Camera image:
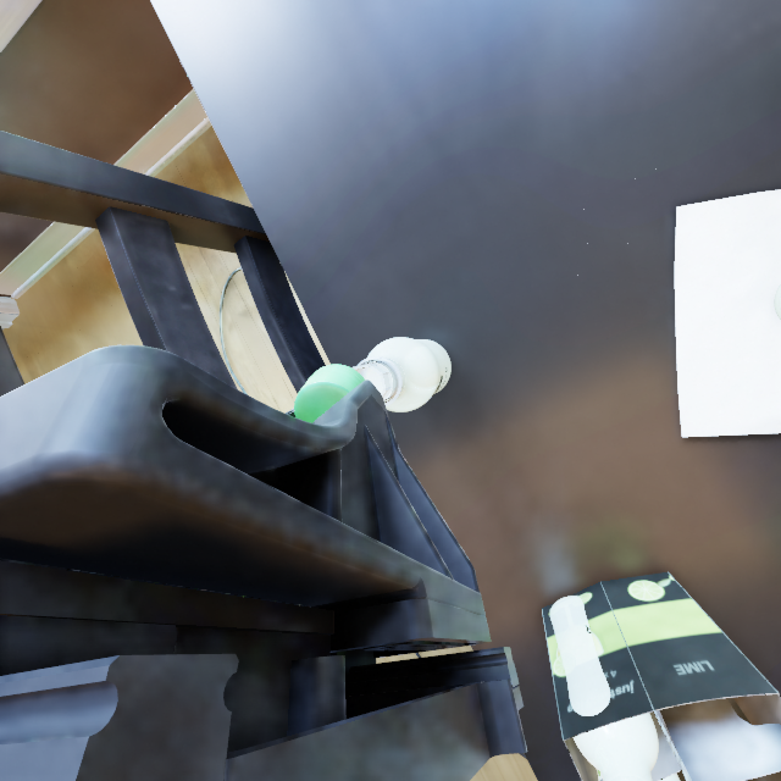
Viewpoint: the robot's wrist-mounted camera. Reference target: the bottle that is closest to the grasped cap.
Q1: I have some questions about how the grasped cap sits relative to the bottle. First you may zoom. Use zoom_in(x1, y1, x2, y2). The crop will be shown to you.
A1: zoom_in(280, 320, 410, 450)
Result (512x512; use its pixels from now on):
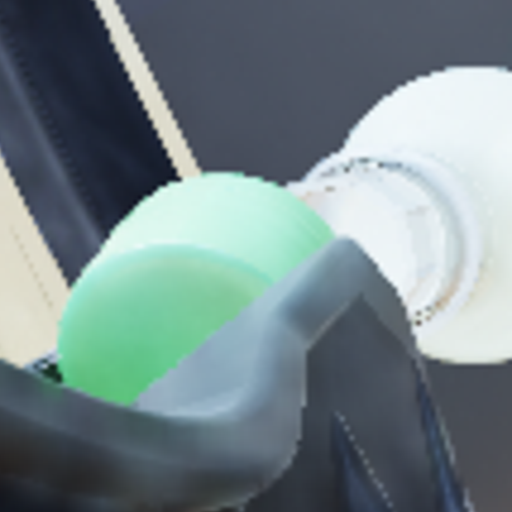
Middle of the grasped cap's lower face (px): [233, 294]
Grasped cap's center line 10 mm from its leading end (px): [206, 337]
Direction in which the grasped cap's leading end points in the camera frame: [0.13, -0.40, 0.91]
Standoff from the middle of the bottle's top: 25.2 mm
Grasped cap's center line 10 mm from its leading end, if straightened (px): [191, 307]
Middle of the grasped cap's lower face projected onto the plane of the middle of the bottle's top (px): [319, 266]
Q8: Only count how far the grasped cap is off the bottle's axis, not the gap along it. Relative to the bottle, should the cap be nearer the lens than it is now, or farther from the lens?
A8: Nearer
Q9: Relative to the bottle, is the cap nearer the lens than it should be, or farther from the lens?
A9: Farther
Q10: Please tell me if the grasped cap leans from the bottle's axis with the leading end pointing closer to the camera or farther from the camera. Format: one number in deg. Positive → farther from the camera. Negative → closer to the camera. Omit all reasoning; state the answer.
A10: 2
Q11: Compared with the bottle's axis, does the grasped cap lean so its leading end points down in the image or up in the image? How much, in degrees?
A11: 18° up
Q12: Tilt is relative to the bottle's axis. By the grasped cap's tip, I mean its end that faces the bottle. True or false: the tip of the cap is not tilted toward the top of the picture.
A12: False
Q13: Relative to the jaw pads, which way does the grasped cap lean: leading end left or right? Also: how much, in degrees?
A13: 0°
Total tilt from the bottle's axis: 18°
